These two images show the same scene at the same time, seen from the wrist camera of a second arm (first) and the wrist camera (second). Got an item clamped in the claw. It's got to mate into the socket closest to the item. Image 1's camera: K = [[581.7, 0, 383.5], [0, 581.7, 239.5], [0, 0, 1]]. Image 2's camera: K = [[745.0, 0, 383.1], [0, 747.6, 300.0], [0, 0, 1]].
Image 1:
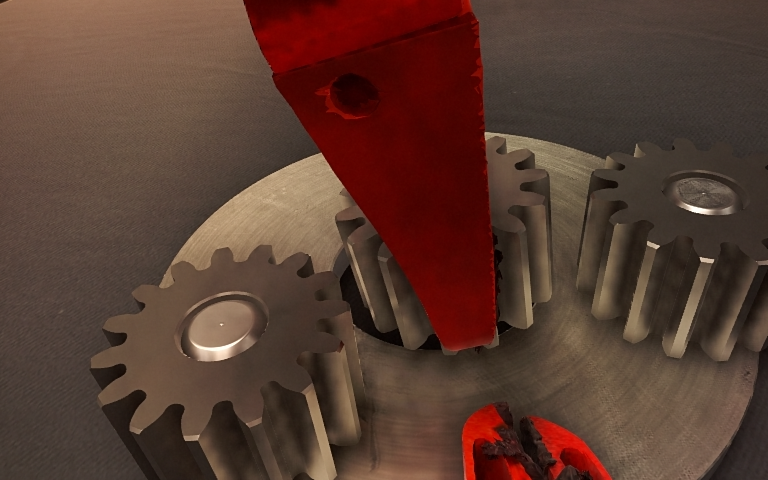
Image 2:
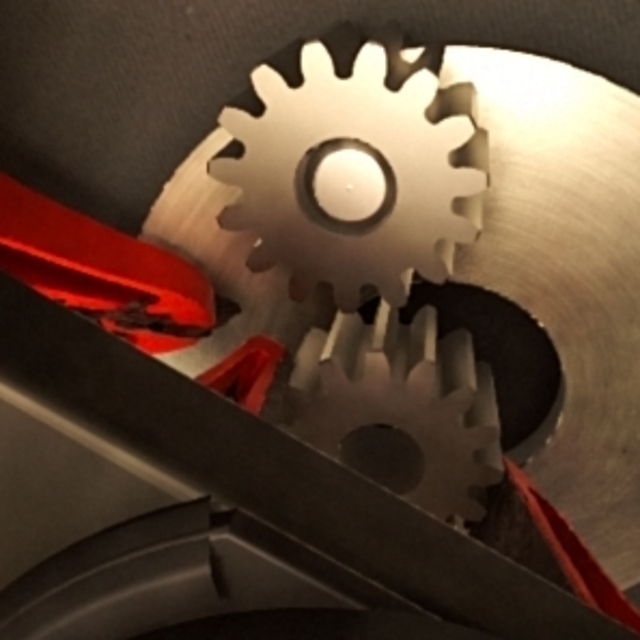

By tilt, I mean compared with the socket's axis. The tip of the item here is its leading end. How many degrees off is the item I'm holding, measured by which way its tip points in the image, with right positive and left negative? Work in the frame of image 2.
-2°

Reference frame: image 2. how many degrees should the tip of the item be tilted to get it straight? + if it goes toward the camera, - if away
+7°

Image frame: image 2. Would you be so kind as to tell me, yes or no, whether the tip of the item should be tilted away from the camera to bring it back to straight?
No

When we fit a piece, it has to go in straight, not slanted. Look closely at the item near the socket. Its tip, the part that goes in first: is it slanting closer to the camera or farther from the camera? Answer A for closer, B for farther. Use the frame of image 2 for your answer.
B

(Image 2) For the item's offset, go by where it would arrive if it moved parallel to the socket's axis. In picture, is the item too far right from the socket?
No

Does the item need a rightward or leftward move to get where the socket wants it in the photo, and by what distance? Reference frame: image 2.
Rightward, 10.4 mm
